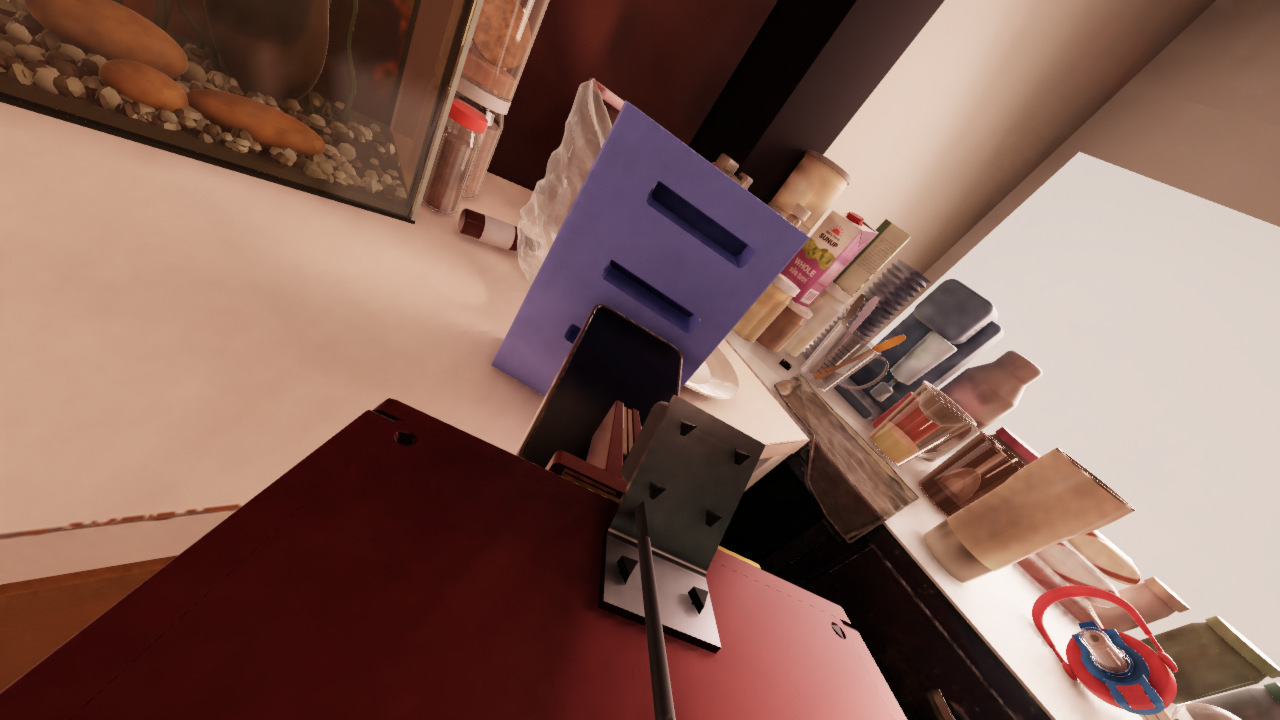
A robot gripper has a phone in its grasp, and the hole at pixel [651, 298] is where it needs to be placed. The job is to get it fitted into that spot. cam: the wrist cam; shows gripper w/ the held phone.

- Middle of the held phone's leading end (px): x=638, y=330
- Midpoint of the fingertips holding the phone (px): x=615, y=425
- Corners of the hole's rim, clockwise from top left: x=610, y=258, x=702, y=319, x=689, y=335, x=599, y=276
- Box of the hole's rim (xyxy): [599, 258, 702, 335]
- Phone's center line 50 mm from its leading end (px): x=627, y=369
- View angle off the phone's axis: 31°
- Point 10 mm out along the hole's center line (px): x=649, y=302
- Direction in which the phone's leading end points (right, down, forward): [0.14, -0.56, 0.82]
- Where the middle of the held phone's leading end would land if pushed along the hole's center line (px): x=640, y=323
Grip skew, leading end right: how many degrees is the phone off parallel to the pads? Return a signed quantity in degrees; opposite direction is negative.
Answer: 1
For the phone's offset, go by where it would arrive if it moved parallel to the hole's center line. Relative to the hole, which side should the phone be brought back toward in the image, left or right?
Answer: Right
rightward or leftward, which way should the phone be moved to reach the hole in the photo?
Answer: rightward
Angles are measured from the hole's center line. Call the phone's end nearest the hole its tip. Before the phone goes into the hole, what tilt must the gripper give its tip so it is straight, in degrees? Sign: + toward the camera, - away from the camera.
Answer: -6°
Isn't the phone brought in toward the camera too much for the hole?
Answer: No
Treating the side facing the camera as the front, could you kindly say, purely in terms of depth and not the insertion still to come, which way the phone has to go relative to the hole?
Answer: Toward the front
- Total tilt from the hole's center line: 6°
